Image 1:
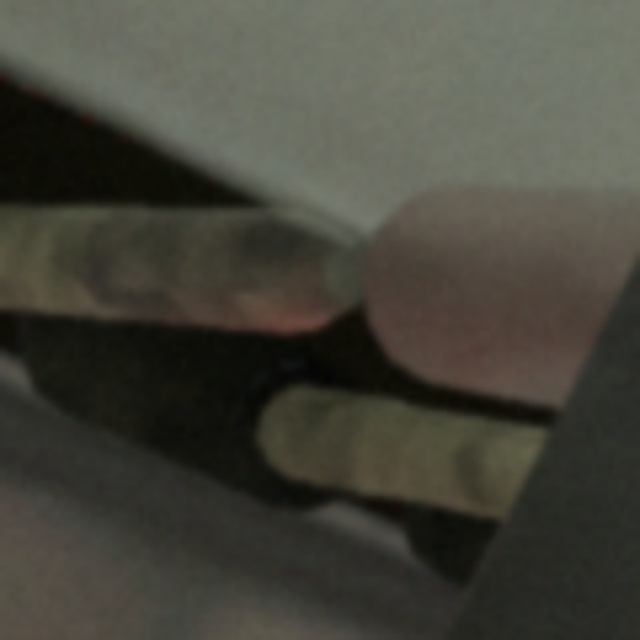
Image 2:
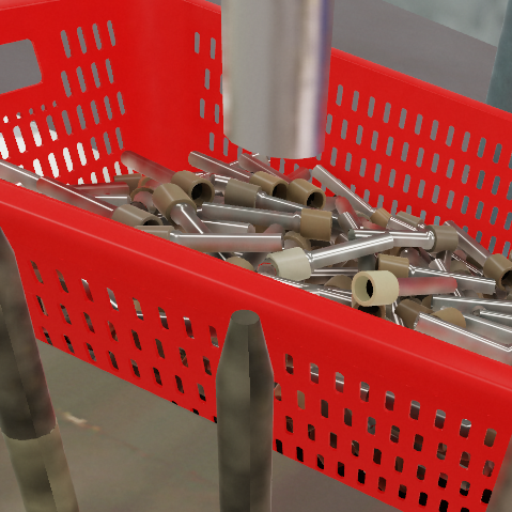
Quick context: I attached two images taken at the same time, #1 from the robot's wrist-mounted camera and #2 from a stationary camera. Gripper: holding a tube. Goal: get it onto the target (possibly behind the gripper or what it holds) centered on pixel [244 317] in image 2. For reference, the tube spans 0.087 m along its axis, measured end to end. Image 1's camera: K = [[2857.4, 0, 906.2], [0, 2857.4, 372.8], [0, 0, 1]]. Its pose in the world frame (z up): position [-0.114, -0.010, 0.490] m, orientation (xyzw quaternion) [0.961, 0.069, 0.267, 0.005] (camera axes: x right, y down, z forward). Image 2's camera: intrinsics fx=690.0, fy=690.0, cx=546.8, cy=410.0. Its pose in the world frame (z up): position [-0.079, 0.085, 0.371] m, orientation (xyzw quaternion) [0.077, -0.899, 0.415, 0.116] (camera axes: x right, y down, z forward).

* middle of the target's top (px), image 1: (351, 274)
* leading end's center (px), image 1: (459, 284)
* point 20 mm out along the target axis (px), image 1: (462, 279)
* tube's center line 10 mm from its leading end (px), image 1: (527, 292)
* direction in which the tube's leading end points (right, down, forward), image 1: [-0.52, -0.07, 0.85]
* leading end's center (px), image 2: (275, 138)
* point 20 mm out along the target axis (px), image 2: (244, 196)
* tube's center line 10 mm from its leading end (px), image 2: (277, 55)
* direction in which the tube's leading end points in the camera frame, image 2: [-0.27, 0.75, 0.61]
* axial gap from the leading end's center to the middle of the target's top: 28.9 mm
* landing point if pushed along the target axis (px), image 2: (271, 320)
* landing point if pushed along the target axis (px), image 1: (298, 276)
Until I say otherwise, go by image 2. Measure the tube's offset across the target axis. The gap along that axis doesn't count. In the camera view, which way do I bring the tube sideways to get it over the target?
To the left
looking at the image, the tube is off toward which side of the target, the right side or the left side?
the right side
